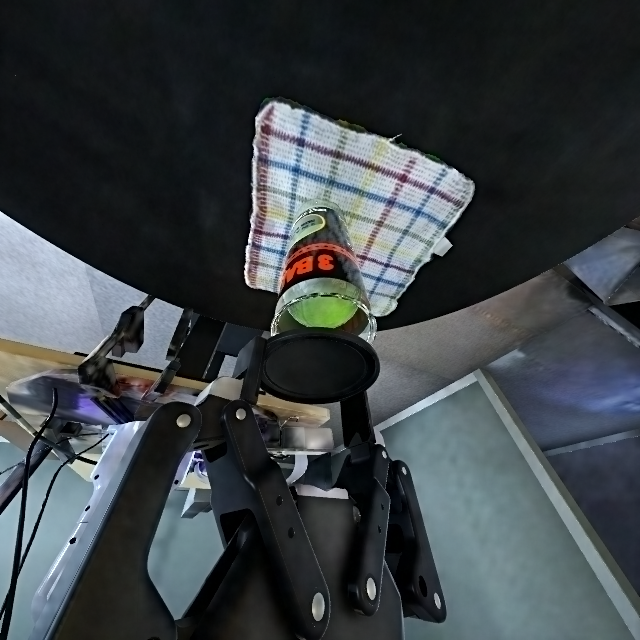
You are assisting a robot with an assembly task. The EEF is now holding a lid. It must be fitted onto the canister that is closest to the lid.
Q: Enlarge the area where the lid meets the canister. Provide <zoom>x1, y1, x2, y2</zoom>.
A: <zoom>200, 240, 440, 480</zoom>
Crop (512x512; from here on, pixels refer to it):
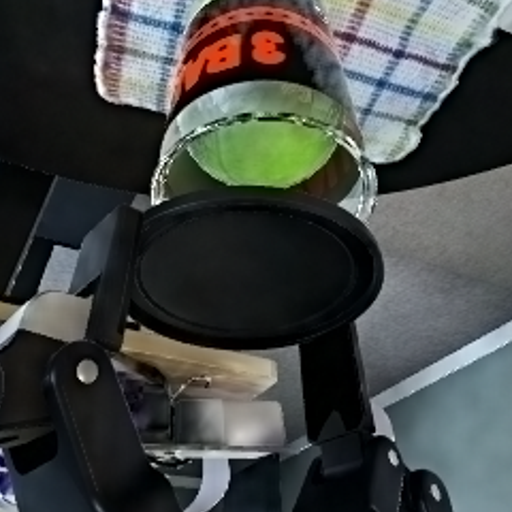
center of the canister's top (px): (264,206)
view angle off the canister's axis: 48.6 deg
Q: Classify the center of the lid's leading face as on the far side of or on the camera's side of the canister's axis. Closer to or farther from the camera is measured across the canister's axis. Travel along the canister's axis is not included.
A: far side
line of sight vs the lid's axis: 57.1 deg
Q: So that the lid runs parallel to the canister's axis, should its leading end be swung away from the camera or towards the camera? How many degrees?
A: 0.1 deg away
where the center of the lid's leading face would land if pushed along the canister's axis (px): (246,218)
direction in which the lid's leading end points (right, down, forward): [-0.02, -0.70, 0.72]
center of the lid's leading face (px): (246,275)
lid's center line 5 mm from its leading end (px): (246,289)
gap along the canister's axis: 22.6 mm
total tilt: 0.1 deg
